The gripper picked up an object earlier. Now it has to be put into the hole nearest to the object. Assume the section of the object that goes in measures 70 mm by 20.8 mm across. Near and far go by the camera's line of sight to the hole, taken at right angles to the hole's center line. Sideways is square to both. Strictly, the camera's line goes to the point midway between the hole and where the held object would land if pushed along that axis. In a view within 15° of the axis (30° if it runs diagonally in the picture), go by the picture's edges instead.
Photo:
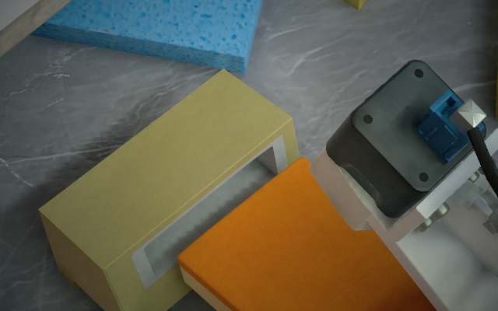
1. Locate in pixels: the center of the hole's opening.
[214, 210]
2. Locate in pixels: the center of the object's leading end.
[242, 216]
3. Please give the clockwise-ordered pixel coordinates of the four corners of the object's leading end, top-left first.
[174, 253], [300, 153], [305, 182], [182, 281]
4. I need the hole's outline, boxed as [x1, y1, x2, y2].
[143, 144, 279, 278]
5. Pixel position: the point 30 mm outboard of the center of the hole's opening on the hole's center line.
[262, 250]
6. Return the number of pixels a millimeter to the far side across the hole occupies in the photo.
1.3
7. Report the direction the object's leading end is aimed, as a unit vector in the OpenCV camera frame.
[-0.66, -0.53, 0.54]
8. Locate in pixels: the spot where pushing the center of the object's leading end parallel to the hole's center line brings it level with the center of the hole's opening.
[226, 204]
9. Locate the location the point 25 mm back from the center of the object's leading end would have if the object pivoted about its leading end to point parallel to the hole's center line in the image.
[283, 249]
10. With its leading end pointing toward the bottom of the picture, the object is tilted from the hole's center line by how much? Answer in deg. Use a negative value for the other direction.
-1
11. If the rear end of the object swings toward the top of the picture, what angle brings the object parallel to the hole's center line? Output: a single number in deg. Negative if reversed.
1
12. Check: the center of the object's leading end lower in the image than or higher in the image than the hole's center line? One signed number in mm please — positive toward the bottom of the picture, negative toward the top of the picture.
-5
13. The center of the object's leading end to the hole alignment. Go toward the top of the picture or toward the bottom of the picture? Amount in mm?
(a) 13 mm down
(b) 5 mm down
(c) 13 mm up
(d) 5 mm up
b
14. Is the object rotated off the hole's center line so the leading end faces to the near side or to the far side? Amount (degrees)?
Near side, 1°
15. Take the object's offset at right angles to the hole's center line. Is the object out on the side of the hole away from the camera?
Yes
